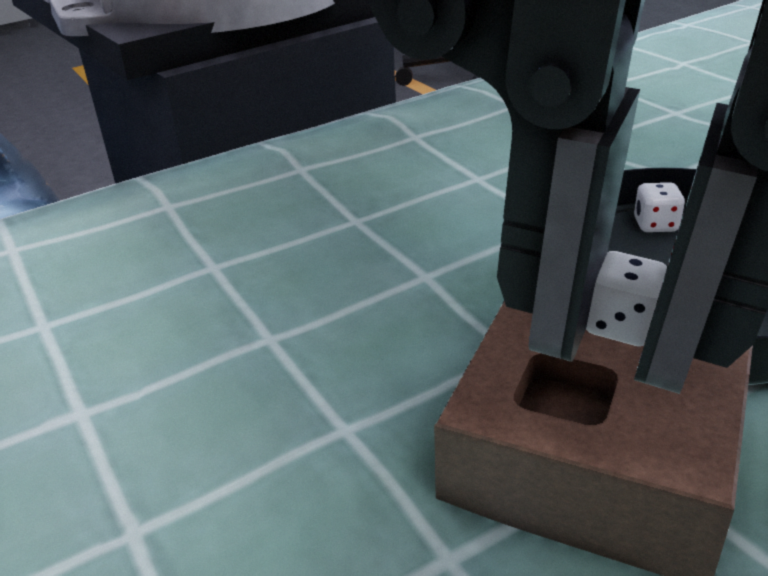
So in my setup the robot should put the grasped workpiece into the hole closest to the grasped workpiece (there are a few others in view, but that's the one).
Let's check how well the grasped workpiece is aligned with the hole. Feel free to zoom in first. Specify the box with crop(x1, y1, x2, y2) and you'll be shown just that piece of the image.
crop(458, 220, 768, 530)
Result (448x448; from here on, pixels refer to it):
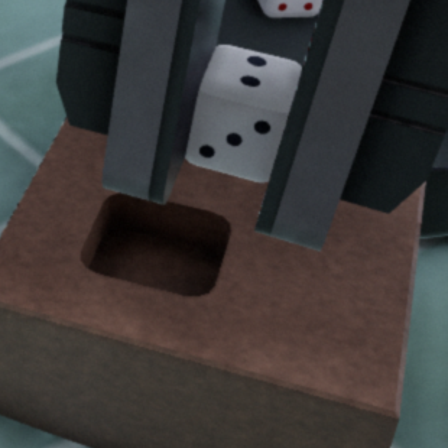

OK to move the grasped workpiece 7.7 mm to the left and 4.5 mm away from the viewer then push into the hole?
Not yet. Tilt the grasped workpiece's back end 5° to the left, pivoting on its lower end. Then make that move, and slide it straight in.

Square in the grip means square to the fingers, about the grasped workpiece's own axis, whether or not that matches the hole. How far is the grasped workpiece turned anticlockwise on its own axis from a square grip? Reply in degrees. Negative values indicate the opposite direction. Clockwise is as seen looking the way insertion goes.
1

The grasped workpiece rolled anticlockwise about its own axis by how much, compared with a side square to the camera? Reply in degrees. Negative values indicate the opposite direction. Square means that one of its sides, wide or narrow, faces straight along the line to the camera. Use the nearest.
-2
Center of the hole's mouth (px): [156, 241]
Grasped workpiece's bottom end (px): [232, 152]
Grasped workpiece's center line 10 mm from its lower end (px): [250, 81]
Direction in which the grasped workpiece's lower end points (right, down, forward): [-0.03, 0.82, 0.57]
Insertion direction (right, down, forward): [0.05, 0.83, 0.56]

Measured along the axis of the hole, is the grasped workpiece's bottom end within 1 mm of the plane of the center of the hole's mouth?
No
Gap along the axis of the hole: 19.3 mm
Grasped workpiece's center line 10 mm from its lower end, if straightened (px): [243, 81]
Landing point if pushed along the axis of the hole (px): [214, 274]
